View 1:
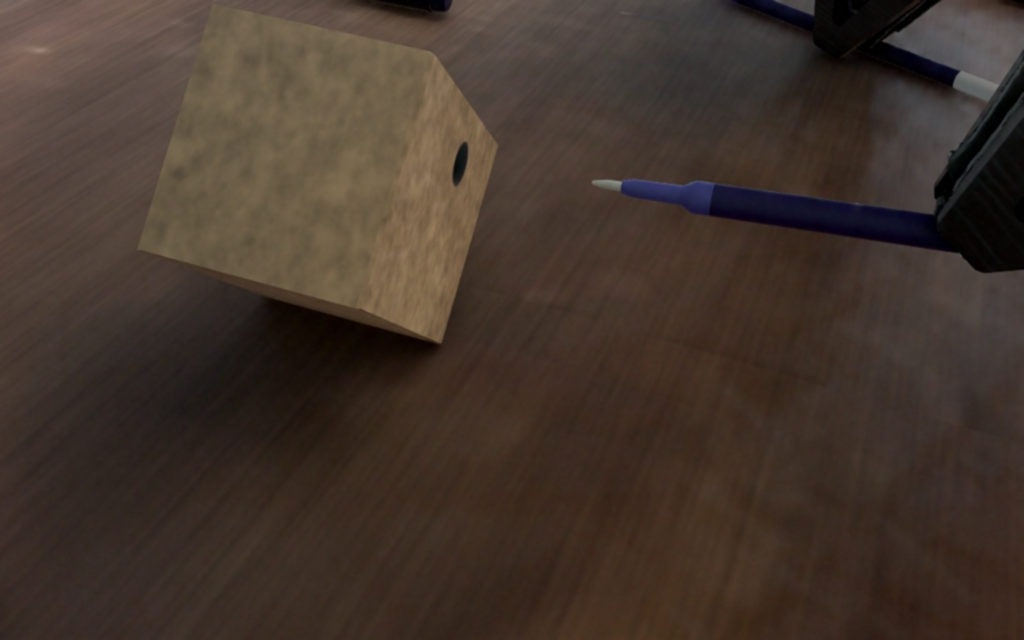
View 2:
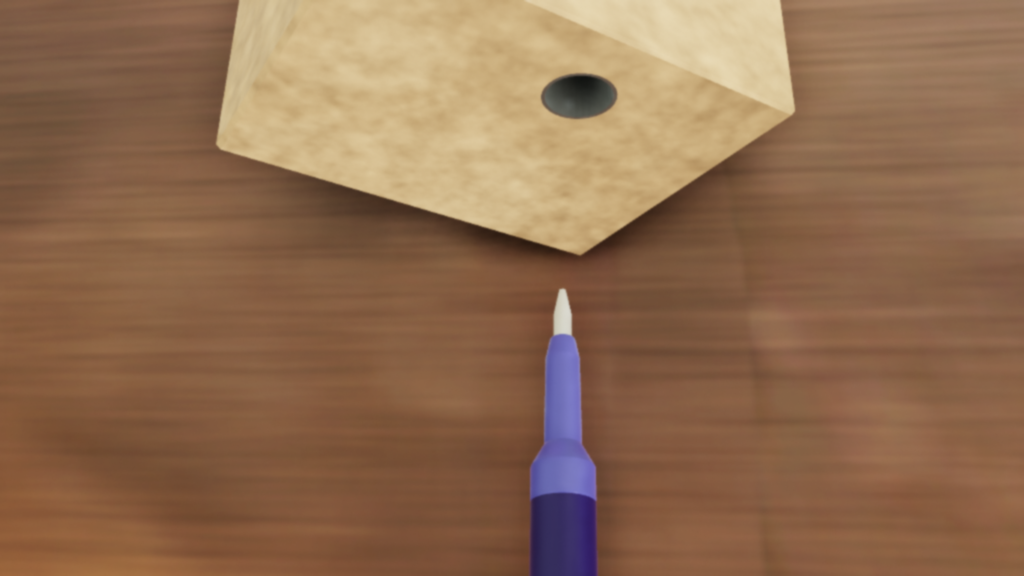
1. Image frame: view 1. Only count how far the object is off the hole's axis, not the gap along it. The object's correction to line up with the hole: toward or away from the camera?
Away

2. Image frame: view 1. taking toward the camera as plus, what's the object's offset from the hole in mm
+3 mm

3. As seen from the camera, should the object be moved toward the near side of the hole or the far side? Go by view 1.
far

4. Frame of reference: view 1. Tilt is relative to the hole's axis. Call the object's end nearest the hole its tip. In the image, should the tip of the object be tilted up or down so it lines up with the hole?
up

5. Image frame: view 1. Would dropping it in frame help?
Yes

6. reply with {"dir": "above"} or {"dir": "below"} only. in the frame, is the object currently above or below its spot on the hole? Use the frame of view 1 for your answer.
{"dir": "above"}

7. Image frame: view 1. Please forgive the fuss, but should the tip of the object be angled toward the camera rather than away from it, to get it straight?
Yes

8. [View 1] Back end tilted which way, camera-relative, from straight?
Toward the camera.
